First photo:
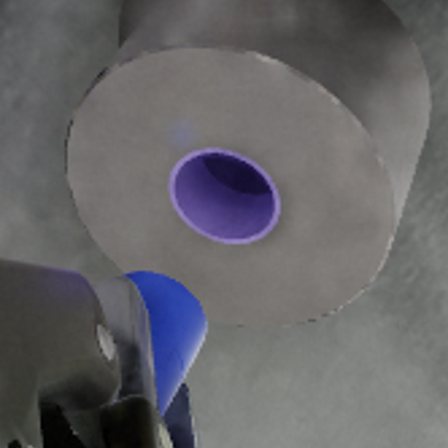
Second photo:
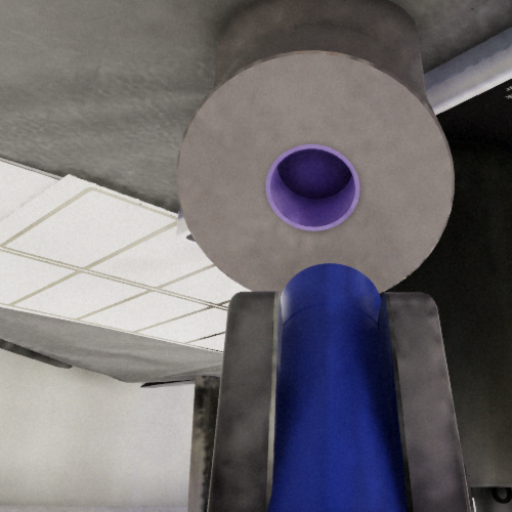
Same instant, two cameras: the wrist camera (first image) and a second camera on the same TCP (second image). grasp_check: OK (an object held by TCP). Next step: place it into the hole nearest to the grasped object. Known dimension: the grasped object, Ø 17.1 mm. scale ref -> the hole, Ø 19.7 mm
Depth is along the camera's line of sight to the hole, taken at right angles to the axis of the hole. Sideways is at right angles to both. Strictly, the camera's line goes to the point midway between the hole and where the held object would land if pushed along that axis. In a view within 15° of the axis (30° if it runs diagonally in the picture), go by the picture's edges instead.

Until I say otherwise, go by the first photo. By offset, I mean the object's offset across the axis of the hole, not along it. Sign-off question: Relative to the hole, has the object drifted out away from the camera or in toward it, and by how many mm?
In toward the camera, 5.9 mm

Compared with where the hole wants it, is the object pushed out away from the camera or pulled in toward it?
Pulled in
